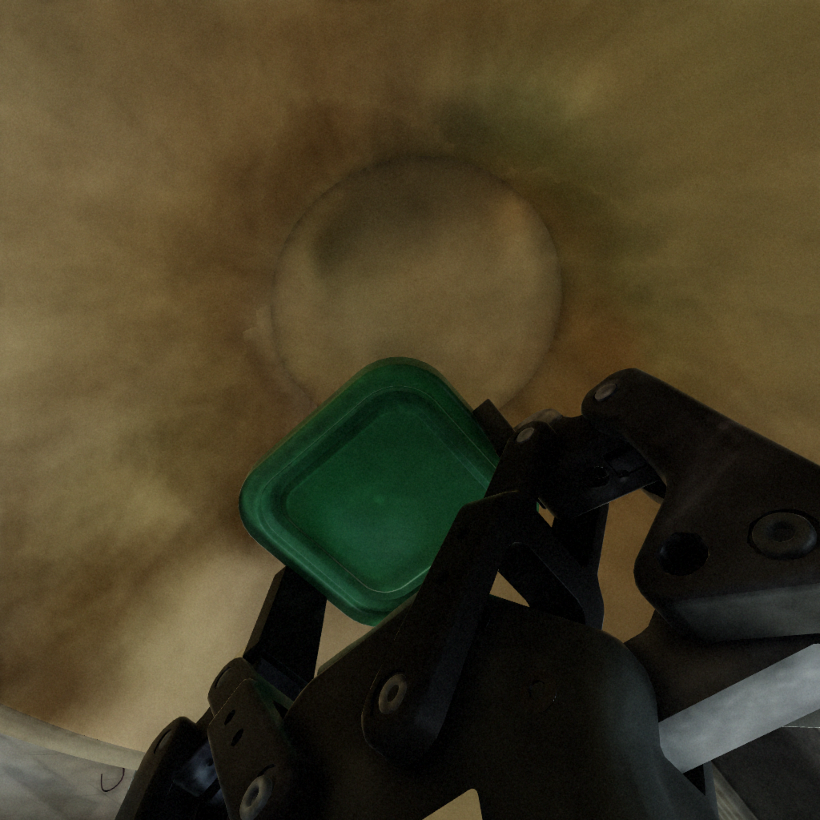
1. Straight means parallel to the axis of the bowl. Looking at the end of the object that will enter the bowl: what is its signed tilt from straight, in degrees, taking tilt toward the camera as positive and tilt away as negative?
-14.6°

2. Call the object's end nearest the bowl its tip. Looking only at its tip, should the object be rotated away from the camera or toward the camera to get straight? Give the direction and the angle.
Toward the camera, 14.6°

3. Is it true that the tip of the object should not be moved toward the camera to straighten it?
No

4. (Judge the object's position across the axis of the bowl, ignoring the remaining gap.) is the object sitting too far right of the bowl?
no

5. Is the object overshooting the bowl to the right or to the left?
left

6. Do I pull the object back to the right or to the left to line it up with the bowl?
right

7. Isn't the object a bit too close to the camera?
No

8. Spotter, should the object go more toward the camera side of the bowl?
Yes

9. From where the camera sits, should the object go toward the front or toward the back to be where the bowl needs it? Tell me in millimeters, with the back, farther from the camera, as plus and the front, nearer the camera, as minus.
-24.7 mm
